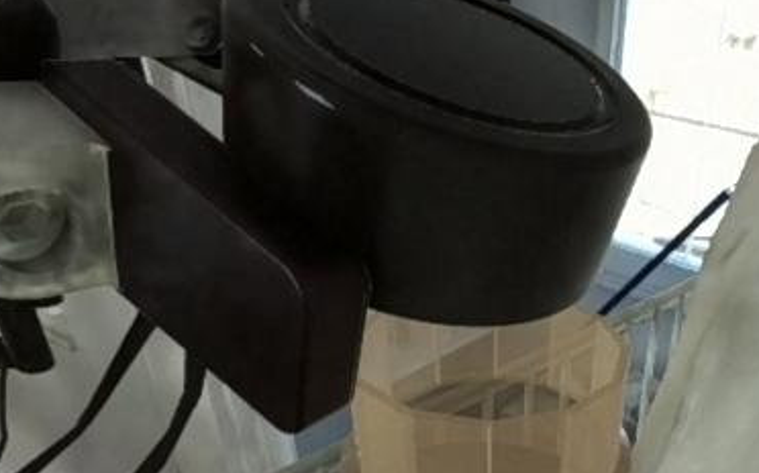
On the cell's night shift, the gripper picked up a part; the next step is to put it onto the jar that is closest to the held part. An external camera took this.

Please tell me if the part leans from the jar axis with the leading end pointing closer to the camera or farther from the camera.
Farther
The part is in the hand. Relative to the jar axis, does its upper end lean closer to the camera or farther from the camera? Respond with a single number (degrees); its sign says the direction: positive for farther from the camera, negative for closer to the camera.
-12
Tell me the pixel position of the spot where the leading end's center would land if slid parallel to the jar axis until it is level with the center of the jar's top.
[438, 331]
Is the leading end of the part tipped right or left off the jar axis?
Left
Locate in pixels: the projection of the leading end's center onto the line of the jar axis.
[491, 221]
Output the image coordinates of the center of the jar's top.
[491, 343]
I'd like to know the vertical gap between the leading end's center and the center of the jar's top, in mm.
17 mm
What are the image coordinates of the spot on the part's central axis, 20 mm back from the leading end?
[465, 51]
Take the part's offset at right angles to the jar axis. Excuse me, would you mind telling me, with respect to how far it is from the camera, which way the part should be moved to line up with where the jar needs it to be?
Nearer the camera
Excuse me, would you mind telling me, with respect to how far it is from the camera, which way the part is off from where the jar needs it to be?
Too far from the camera
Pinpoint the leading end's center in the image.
[432, 210]
